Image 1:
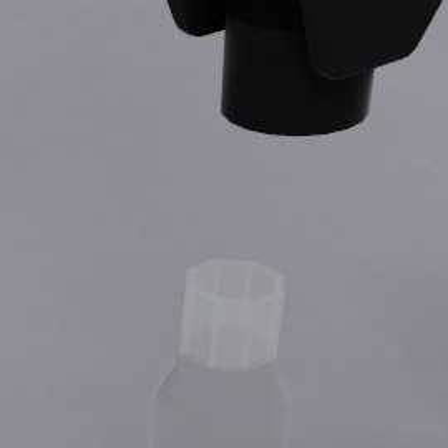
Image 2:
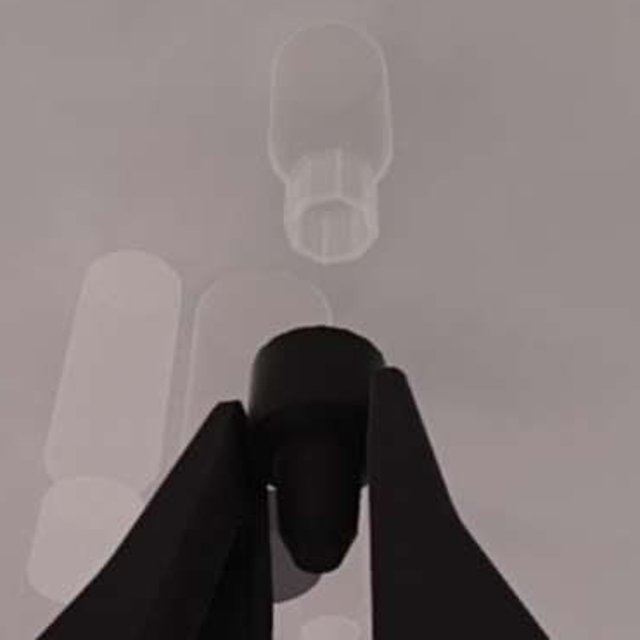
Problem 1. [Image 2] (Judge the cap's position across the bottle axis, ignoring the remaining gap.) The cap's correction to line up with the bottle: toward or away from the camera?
Toward
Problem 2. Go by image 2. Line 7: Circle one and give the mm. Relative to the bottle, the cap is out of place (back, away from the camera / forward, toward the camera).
Back, away from the camera, 4.7 mm
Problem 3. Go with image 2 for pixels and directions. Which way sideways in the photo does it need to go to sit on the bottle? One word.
right
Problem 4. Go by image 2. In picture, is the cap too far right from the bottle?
No
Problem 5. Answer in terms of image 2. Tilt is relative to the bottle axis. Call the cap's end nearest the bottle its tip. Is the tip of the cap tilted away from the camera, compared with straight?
Yes
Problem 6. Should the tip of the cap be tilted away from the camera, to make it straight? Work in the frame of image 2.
No
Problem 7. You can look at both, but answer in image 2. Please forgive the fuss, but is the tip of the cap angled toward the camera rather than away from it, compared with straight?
No
